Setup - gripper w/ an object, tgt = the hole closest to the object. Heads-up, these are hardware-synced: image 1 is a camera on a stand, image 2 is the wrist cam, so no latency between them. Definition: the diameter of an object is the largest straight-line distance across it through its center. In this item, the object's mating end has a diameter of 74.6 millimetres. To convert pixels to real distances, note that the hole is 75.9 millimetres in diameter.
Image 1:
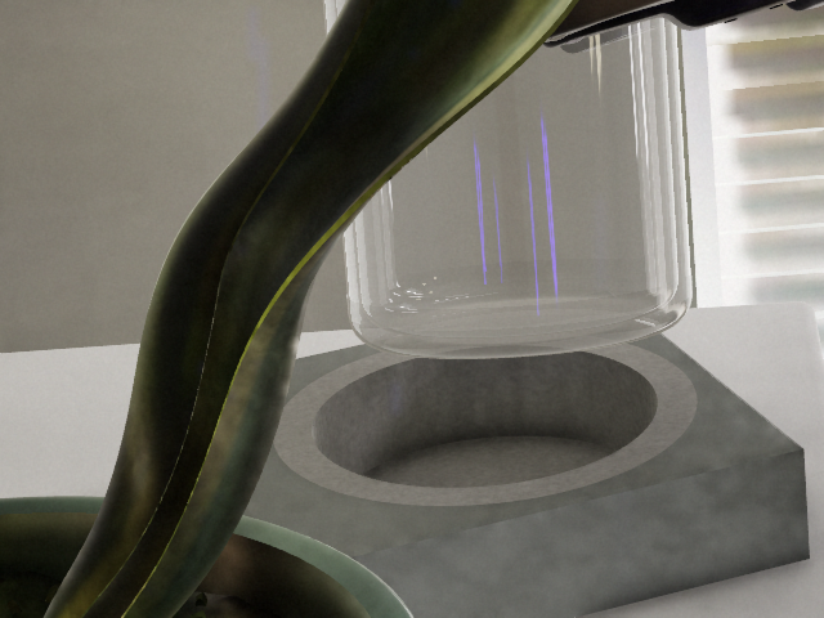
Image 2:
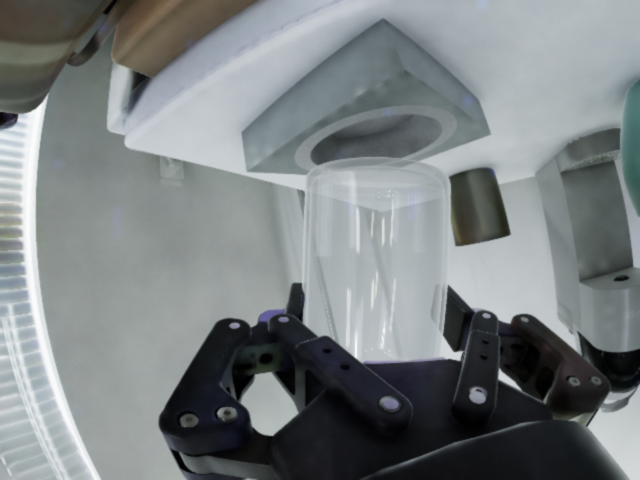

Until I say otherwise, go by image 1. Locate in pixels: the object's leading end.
(522, 335)
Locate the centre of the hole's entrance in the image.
(484, 412)
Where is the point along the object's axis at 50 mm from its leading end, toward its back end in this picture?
(505, 105)
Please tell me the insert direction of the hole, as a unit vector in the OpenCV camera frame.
[0.10, 0.93, 0.36]
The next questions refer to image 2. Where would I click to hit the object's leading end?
(377, 171)
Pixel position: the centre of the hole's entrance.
(377, 145)
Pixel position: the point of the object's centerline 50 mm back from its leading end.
(375, 268)
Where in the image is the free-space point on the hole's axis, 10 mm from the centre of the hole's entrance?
(381, 162)
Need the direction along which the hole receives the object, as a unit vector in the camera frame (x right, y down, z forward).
[-0.19, -0.98, 0.07]
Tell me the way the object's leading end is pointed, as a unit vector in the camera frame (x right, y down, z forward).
[0.03, -1.00, -0.03]
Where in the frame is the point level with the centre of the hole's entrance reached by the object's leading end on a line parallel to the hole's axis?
(370, 141)
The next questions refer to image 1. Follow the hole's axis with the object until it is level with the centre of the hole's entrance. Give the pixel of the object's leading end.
(528, 407)
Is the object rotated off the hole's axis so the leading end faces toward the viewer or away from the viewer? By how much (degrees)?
Toward, 14 deg
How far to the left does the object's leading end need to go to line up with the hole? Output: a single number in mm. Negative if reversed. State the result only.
9.8
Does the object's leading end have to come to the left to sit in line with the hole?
Yes
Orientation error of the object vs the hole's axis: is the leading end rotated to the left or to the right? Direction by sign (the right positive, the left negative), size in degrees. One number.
-1
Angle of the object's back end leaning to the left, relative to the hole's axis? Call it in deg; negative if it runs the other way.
-1
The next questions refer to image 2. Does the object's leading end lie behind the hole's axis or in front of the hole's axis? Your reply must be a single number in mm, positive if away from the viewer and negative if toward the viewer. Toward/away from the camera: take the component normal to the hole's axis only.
-9.4
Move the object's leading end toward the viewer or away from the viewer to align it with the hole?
Away
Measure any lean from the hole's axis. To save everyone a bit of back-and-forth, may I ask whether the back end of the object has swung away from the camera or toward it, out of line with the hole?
Away
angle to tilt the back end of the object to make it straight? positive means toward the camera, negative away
+2°
